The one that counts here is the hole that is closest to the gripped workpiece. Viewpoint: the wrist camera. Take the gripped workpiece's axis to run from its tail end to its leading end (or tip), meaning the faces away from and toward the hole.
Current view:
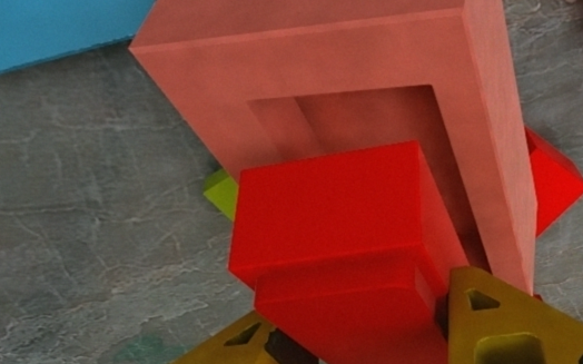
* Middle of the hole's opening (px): (389, 203)
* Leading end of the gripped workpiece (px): (381, 240)
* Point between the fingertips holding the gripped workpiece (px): (378, 266)
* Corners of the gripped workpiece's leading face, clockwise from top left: (239, 169), (417, 138), (479, 288), (359, 303)
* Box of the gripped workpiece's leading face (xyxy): [239, 138, 479, 303]
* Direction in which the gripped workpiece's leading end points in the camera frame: [-0.04, -0.87, 0.49]
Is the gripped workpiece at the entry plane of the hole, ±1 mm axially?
No
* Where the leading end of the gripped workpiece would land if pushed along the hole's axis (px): (391, 194)
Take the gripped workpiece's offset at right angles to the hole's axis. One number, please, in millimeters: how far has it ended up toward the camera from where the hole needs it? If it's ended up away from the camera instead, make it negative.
+3.7 mm
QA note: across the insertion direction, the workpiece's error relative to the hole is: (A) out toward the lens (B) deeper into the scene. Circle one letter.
A
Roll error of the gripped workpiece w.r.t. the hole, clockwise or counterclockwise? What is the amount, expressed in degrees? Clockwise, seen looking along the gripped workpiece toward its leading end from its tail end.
1° clockwise
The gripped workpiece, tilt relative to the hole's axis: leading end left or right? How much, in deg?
10° left
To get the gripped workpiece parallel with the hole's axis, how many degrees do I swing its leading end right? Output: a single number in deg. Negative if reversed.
10
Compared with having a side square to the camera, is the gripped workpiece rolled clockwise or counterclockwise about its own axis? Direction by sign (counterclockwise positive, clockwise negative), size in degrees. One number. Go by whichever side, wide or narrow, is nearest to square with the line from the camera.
17
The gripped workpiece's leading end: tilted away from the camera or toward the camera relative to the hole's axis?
Toward
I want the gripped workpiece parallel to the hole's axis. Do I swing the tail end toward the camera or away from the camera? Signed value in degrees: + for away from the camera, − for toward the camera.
-2
